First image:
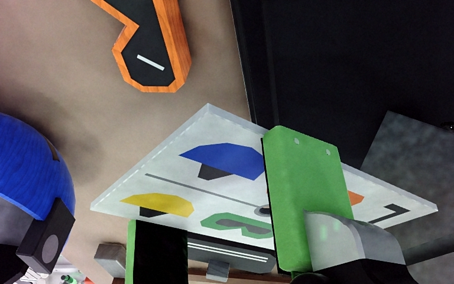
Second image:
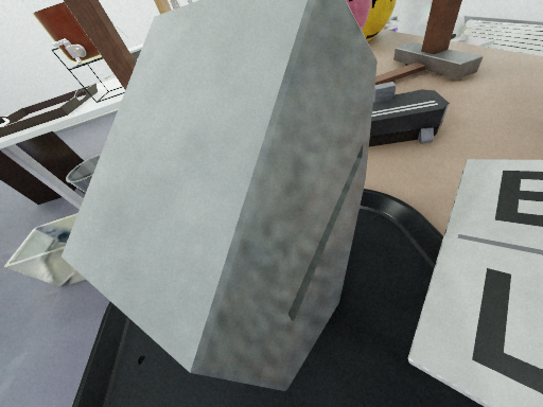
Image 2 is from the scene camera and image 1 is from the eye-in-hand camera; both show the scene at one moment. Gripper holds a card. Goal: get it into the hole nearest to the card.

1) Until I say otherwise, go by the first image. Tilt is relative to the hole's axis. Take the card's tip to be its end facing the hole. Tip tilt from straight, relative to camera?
14.0° away from the camera.
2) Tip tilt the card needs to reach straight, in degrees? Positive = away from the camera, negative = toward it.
-14.0°
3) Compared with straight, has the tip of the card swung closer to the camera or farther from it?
farther
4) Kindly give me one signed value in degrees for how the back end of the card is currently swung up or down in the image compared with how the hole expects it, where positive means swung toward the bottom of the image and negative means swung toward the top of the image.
+5.6°
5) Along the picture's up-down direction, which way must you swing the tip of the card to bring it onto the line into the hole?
Downward
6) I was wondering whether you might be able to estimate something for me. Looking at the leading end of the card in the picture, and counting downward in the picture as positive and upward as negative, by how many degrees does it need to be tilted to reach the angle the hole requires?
+5.6°
